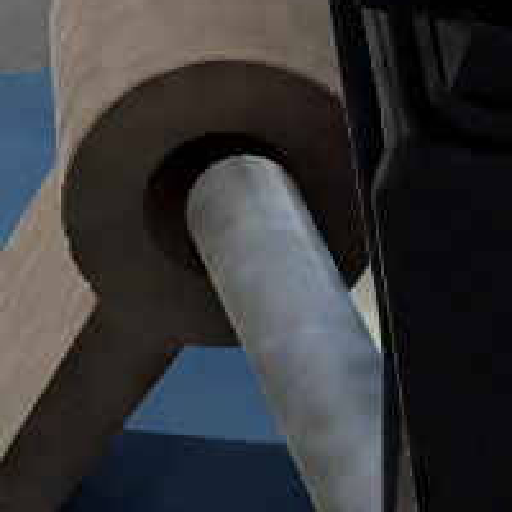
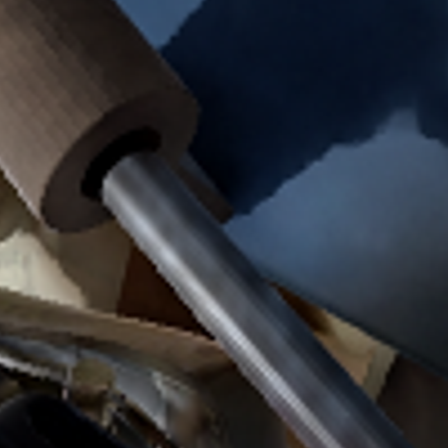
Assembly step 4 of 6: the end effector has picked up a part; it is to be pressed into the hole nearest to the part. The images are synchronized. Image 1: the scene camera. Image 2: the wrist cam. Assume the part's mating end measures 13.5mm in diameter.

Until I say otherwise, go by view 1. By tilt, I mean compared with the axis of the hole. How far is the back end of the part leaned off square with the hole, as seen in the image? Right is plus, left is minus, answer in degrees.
7°
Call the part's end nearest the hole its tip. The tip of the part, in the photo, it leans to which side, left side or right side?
left
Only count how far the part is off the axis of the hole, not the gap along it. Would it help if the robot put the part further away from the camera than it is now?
Yes
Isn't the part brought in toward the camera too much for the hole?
Yes
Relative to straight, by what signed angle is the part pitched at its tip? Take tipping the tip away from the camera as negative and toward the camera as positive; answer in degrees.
-5°
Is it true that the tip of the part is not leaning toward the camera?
Yes
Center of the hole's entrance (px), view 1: (224, 205)
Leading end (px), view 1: (241, 206)
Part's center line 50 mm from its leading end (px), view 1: (316, 362)
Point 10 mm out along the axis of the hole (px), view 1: (228, 243)
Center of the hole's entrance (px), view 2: (121, 163)
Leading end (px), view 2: (129, 175)
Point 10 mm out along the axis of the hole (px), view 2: (147, 197)
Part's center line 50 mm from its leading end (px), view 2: (273, 346)
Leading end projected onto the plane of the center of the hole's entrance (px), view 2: (116, 159)
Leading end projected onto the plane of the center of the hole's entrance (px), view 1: (239, 188)
